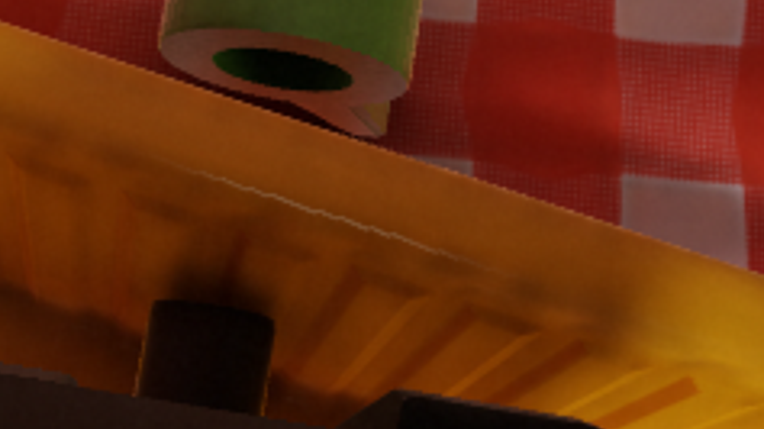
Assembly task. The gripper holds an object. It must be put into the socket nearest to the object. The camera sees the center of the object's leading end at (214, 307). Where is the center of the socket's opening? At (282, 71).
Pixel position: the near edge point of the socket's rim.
(287, 51)
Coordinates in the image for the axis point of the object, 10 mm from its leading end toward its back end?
(203, 375)
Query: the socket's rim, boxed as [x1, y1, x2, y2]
[211, 47, 353, 92]
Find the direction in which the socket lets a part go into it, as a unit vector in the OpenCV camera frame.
[0.16, -0.98, 0.11]
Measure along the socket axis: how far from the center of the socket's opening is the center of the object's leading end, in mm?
35.5 mm
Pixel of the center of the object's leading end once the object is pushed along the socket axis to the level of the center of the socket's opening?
(254, 76)
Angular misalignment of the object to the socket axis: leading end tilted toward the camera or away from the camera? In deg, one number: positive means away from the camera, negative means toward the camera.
+4
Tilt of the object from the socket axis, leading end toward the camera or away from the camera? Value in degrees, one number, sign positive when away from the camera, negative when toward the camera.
+4
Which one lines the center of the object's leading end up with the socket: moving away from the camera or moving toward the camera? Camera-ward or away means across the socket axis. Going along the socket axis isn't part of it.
Toward
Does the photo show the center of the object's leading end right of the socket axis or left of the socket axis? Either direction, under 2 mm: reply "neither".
Left
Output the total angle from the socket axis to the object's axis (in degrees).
4°
